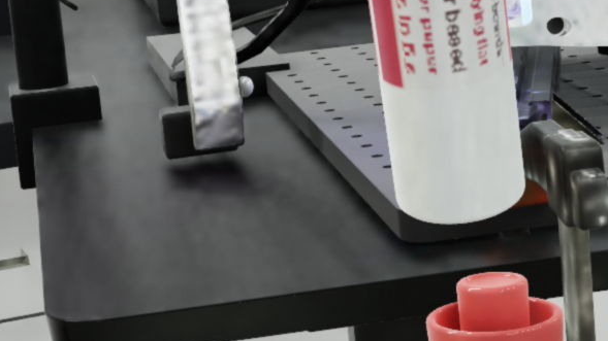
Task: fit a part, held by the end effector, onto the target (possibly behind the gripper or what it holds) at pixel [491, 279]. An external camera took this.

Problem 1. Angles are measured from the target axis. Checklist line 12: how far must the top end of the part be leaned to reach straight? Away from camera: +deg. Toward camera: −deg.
14°

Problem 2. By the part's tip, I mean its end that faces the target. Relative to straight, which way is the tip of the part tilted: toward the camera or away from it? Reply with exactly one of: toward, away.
away

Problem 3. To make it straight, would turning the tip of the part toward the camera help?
Yes

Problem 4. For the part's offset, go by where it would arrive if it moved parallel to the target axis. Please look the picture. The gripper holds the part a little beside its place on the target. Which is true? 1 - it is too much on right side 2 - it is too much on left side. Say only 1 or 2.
2

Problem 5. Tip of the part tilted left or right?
Right

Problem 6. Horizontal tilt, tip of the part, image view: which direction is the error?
Right

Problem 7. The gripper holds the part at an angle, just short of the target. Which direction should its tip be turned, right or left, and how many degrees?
Left, 2 degrees

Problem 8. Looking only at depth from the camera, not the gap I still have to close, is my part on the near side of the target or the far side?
It's on the near side.

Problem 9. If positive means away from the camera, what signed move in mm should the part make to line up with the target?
+7.8 mm
